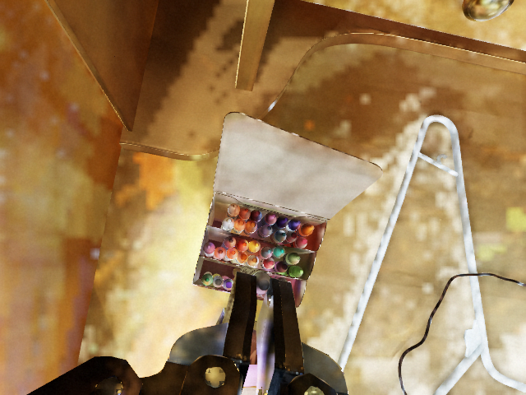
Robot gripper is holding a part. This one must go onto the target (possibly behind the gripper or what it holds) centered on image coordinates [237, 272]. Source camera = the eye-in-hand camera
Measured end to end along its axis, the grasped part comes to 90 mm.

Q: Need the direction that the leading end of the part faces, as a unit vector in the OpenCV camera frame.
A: [-0.11, 0.17, 0.98]
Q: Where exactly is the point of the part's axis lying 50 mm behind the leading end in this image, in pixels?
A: (253, 277)
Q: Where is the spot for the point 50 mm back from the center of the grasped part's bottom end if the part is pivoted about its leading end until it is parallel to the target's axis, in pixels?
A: (258, 274)
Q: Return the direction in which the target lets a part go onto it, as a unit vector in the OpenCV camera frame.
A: [-0.15, 0.20, 0.97]
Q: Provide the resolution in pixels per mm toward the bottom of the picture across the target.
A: 1.1
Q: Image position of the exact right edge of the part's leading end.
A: (252, 272)
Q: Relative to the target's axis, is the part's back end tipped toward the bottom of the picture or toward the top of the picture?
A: down
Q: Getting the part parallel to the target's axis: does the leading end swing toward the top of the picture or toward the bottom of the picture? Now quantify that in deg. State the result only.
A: down, 2°
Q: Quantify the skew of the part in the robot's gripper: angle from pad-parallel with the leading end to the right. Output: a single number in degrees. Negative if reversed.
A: 0
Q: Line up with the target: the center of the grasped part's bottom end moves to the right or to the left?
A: right
